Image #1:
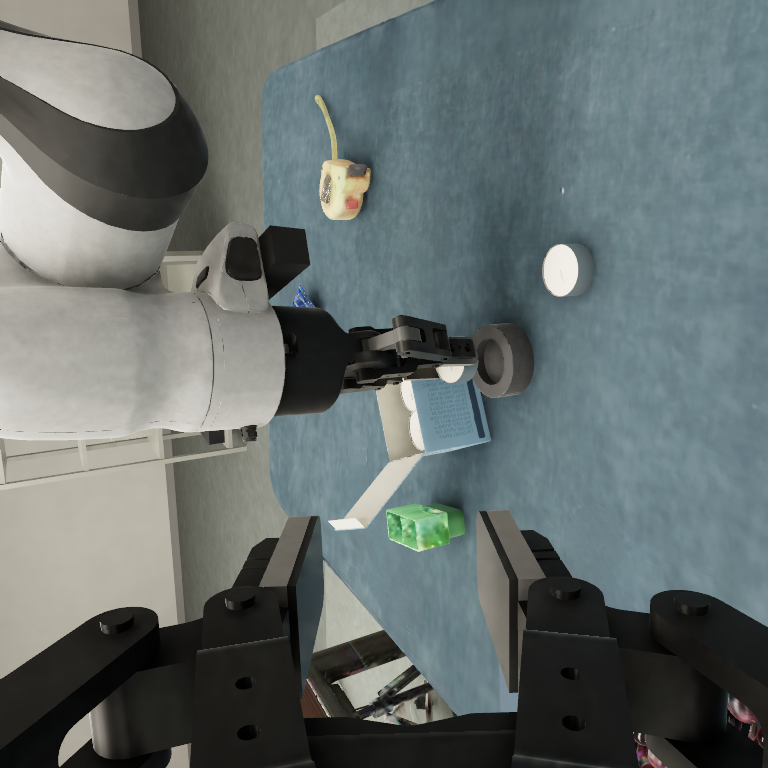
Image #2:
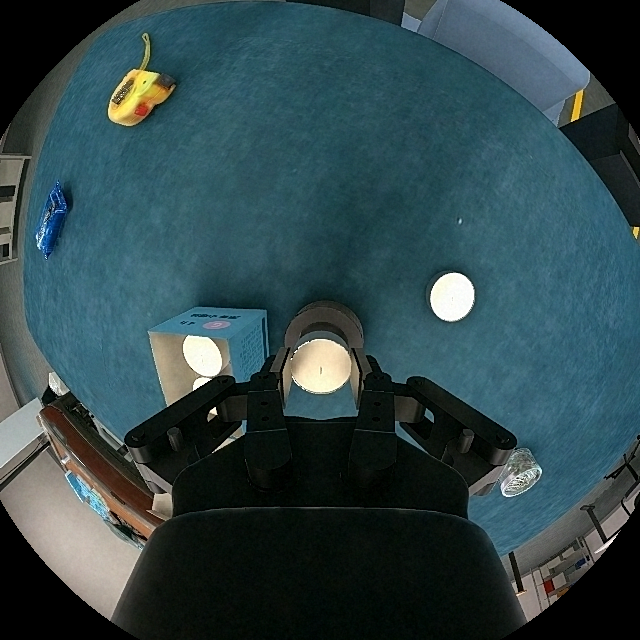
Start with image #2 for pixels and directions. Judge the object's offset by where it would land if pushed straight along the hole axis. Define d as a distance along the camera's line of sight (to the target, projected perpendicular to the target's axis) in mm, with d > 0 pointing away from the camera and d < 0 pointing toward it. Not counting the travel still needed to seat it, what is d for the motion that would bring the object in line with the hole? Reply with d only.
4.8

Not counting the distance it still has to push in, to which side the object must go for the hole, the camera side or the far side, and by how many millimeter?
To the far side, 4.8 mm.

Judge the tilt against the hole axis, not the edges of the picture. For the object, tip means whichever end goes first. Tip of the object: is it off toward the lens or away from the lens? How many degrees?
Away from the lens, 3°

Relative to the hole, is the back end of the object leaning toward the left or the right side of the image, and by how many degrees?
Toward the right side, 8 degrees

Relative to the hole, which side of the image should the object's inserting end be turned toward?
Right

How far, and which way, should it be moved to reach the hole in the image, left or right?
1.3 mm left

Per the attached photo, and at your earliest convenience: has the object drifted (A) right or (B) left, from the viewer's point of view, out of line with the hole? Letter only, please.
A
